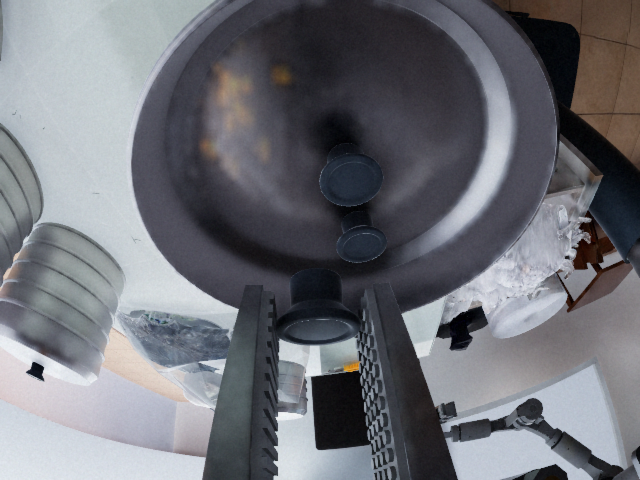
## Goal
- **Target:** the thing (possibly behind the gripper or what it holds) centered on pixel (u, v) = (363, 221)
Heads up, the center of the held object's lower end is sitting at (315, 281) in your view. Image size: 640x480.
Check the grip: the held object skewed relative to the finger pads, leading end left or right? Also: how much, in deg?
0 deg
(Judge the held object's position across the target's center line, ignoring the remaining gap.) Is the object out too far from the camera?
Yes
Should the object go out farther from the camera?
No
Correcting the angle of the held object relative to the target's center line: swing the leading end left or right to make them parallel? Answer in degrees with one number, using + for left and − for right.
2
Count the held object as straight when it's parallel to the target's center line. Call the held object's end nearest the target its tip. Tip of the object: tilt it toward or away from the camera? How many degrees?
Away, 4°
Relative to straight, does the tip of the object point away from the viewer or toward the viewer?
toward
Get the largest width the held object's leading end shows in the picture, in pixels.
53 px
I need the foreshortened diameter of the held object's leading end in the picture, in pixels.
27 px
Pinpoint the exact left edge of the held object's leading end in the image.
(289, 284)
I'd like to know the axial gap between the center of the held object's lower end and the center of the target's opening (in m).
0.0178 m
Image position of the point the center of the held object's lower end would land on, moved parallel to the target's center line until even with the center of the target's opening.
(312, 239)
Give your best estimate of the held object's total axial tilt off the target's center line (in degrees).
4 deg
